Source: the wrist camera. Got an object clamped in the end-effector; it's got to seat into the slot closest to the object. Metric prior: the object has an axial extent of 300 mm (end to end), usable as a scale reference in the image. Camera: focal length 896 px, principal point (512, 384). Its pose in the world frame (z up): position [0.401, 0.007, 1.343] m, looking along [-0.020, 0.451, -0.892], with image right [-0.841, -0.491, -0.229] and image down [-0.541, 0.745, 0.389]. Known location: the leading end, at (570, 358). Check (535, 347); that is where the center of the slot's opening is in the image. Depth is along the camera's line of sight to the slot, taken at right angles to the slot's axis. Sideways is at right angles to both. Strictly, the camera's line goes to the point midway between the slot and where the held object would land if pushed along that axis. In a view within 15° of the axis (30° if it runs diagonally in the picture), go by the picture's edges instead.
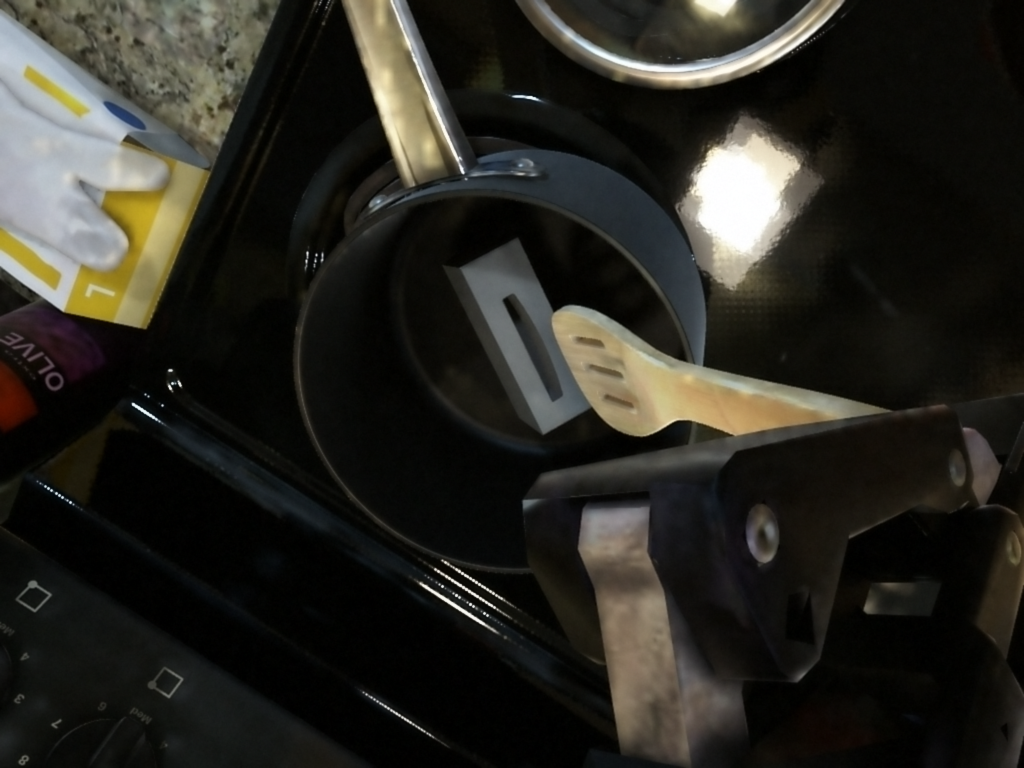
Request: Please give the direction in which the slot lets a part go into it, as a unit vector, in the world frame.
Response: [0.28, 0.44, -0.85]

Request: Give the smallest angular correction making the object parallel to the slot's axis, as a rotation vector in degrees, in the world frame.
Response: [-1, -1, -1]

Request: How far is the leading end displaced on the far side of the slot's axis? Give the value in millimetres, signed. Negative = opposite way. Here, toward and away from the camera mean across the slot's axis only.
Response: 14.5

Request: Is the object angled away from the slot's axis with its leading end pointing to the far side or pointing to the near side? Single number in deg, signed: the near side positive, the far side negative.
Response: -1

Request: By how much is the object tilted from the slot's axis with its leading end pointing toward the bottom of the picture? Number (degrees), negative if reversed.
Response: 1

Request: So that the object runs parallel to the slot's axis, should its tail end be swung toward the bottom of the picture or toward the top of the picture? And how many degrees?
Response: 1° down
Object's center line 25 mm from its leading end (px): (588, 364)
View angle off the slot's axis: 18°
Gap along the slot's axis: 10.4 mm
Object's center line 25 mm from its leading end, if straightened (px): (589, 366)
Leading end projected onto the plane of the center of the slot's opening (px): (563, 356)
